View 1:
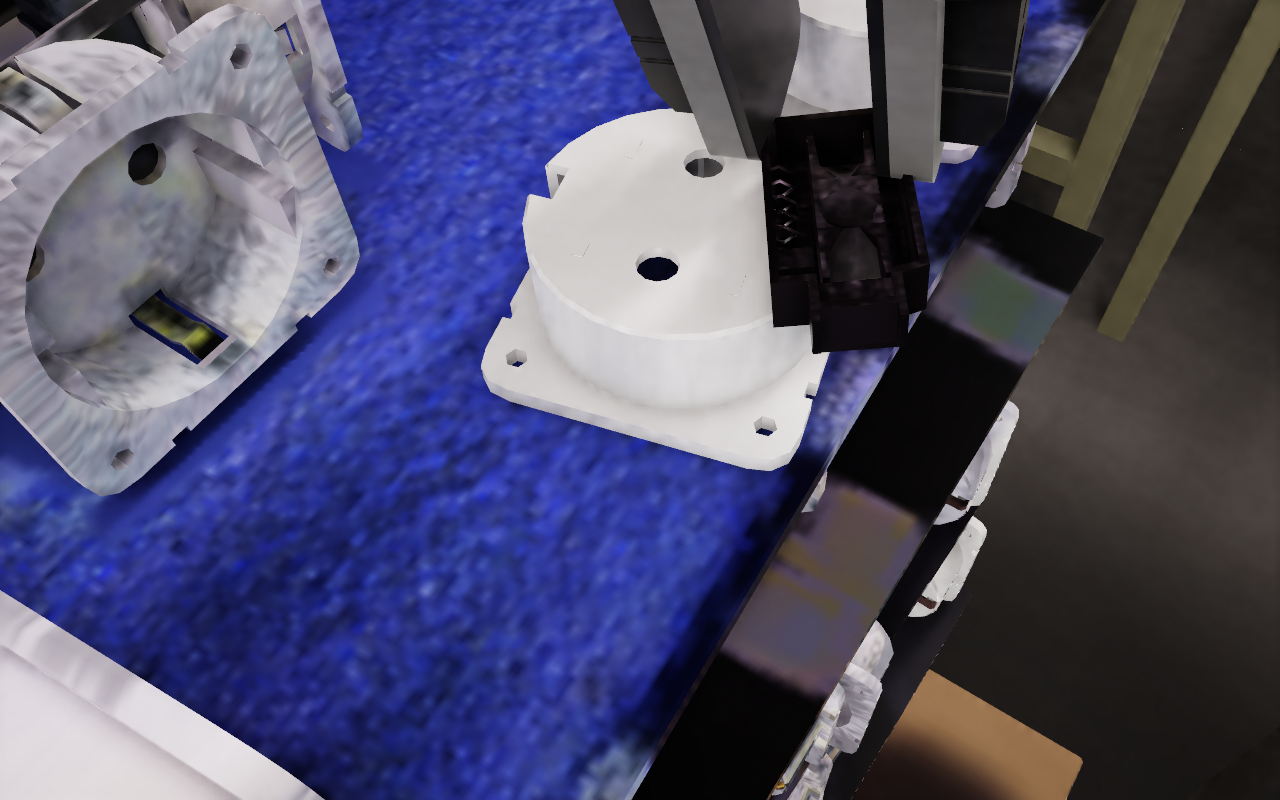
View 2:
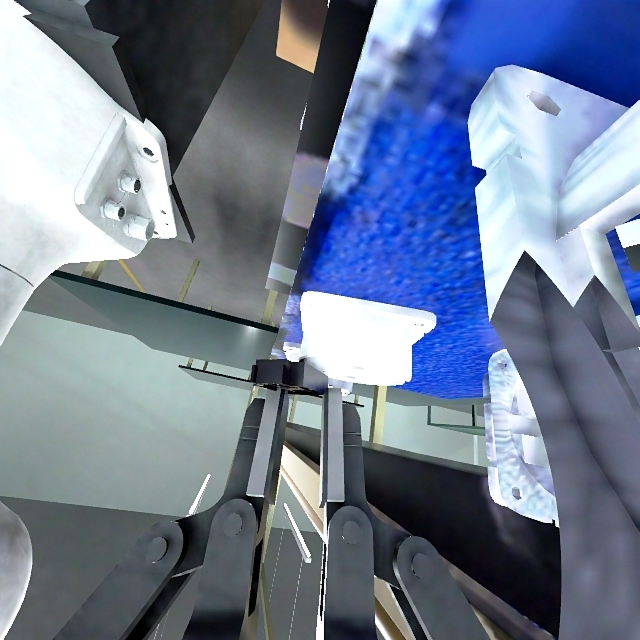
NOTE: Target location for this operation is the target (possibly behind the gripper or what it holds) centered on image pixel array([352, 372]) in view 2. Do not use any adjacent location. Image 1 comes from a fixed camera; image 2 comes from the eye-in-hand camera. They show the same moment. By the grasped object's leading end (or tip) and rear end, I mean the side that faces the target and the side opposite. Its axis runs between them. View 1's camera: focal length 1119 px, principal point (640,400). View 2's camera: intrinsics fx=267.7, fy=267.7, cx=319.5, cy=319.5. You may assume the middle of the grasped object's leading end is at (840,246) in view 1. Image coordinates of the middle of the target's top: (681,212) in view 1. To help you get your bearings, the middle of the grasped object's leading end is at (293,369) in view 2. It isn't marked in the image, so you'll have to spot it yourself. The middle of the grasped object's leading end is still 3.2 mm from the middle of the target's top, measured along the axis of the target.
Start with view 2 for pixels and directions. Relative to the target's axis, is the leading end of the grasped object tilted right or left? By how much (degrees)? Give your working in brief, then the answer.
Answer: Leading end at (293,369)
10 mm back along its center line: (291,398)
If it were straight, that would be at (287,397)
The difference has a component of 3.7 px right
At about 2.87 px/mm, that's 3.7 / 2.87 = 1.3 mm
Its rear end leans asin(1.3 / 10) = 7° that way, so its leading end points left
=> Left, 7°

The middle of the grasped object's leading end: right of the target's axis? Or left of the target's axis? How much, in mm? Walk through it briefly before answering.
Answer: Leading end at (293,369), target at (352,372)
Gap along the axis ≈ 3.2 mm
Pushed straight on, it lands at (295,360)
Its miss has a component of 57.8 px left
Scale that way ≈ 2.73 px/mm
Offset = 57.8 / 2.73 = 21.2 mm
=> Left, 21.2 mm

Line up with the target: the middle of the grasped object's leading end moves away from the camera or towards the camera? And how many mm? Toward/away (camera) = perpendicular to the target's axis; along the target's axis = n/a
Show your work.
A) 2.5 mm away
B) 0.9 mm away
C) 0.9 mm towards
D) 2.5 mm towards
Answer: View 2: leading end at (293,369), target at (352,372)
View 1: leading end at (840,246), target at (681,212)
Let g be the gap along the axis, d the offset away from view 2's camera, and s the offset to the right in view 2
s ≈ -21.2 mm
In view 2 it looks 2.1 mm out along the axis: 0.98 g + 0.2 d + 0.02 s = 2.1
In view 1 it looks -4.2 mm out along the axis: 0.7 g + 0.68 d + 0.22 s = -4.2
Solving: g = 3.1 mm, d = -2.5 mm
=> A
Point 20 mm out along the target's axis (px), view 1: (682,88)
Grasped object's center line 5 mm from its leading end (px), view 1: (840,216)
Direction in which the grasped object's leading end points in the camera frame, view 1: [0.14, 0.62, 0.78]
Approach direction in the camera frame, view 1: [0.03, 0.58, 0.82]
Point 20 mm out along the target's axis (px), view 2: (344,430)
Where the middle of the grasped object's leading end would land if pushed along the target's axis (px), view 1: (837,264)

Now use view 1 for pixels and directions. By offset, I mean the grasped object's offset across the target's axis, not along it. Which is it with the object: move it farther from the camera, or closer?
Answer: Move it farther from the camera, 7.1 mm.

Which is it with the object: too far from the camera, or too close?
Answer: Too close to the camera, 7.1 mm.
